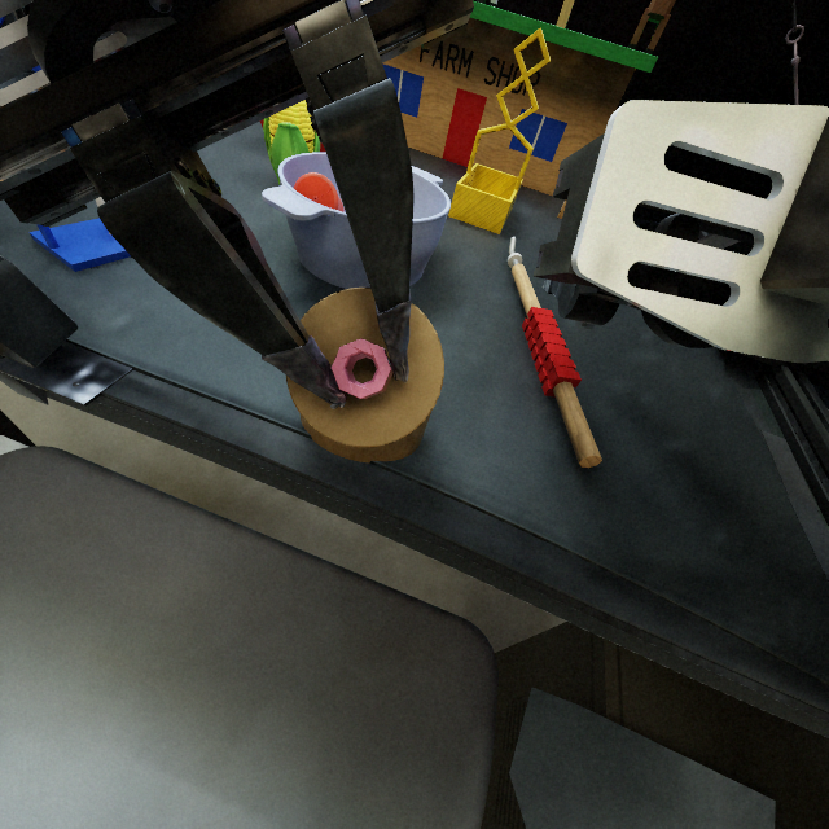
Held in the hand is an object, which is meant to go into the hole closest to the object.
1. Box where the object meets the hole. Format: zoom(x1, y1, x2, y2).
zoom(310, 300, 440, 430)
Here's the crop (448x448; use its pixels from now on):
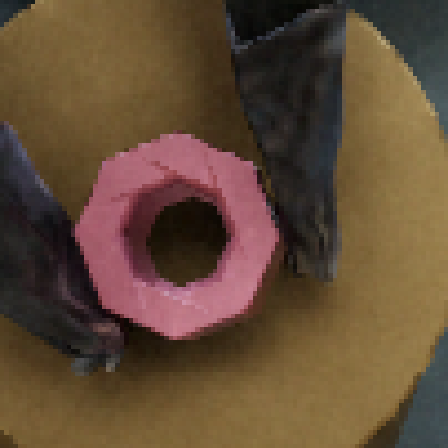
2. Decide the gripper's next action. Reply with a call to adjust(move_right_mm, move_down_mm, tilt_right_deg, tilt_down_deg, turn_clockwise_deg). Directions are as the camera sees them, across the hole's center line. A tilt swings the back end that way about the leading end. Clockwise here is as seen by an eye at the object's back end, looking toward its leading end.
adjust(-1.1, -1.5, 0, 0, 0)
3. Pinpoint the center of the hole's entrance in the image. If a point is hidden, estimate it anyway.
[187, 233]
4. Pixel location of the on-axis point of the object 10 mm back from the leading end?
[180, 238]
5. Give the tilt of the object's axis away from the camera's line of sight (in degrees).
9°
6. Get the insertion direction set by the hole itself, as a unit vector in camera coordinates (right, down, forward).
[0.01, -0.05, 1.00]
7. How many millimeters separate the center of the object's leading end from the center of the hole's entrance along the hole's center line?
Unclear when looking along the axis: probably 0 to 11 mm. A side view would help.
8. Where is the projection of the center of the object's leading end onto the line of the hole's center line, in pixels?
[184, 231]
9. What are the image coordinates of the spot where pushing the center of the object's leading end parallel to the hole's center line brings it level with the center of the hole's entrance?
[196, 246]
